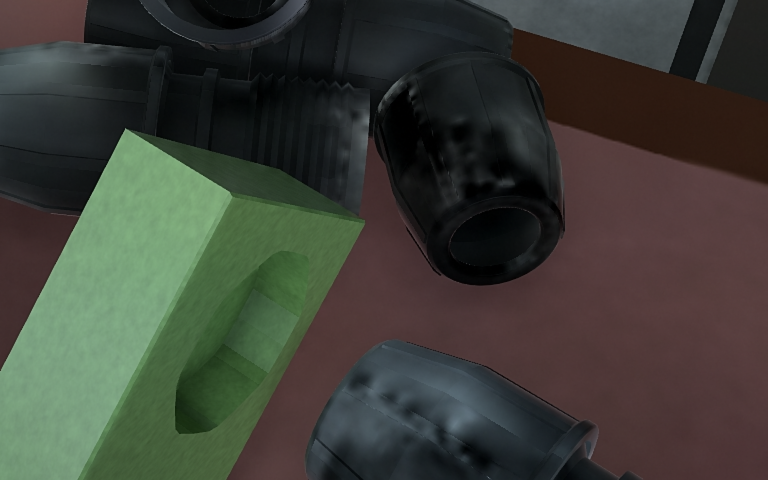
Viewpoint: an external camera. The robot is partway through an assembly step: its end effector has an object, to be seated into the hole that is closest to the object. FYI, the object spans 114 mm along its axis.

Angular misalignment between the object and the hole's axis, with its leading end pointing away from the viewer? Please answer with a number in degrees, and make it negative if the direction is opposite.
+0.3
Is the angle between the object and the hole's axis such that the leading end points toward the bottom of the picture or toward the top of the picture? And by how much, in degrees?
down, 0.5°
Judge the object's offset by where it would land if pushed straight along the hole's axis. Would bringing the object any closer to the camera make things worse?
No
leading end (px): (350, 407)
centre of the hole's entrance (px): (244, 343)
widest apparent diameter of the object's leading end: 166 px
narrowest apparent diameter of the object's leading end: 47 px
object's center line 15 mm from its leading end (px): (409, 445)
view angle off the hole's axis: 68.8°
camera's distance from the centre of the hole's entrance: 27.0 cm
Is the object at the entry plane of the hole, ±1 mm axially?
no
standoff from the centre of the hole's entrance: 17.7 mm
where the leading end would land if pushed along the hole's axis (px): (283, 363)
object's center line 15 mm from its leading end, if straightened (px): (409, 445)
